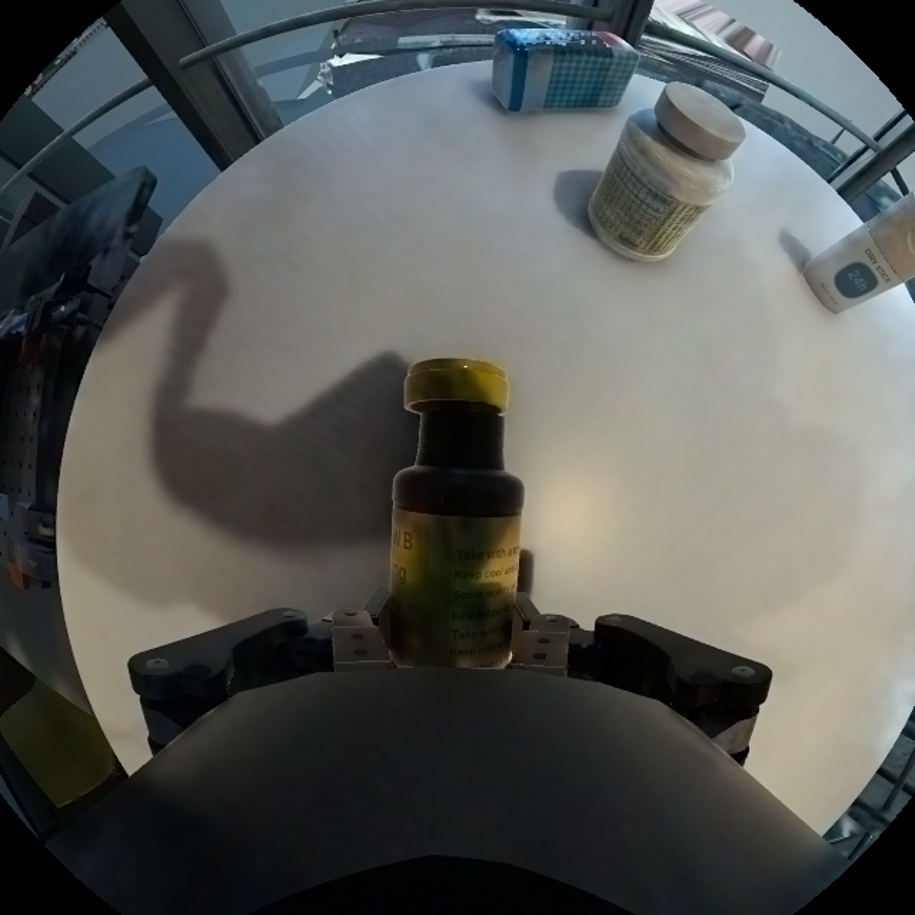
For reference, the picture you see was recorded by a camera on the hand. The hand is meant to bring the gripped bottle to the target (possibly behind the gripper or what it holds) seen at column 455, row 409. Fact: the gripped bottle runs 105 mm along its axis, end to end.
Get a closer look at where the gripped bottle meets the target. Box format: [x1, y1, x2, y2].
[250, 300, 650, 700]
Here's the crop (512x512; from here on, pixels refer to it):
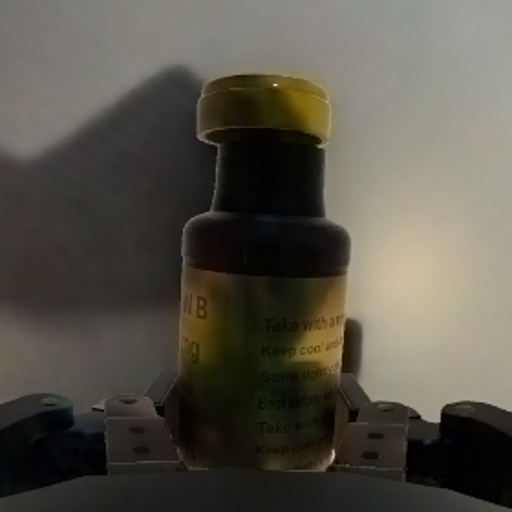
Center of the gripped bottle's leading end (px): (272, 149)
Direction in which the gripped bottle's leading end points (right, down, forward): [0.06, -1.00, 0.04]
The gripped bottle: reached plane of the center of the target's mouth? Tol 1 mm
No
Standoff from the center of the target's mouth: 3.7 mm
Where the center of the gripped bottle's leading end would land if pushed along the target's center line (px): (272, 137)
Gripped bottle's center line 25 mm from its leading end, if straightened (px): (268, 234)
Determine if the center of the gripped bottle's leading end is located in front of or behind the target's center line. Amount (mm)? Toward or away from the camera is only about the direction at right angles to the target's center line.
Unclear from this view: probably between 9.0 mm in front and 4.0 mm behind. I'd look again from closer, or from another side.
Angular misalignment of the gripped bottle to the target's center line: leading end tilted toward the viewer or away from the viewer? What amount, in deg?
Toward, 1 degree
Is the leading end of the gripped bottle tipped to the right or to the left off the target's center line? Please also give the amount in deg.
Right, 1 degree
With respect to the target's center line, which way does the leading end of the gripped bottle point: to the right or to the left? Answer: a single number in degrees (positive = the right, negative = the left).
1
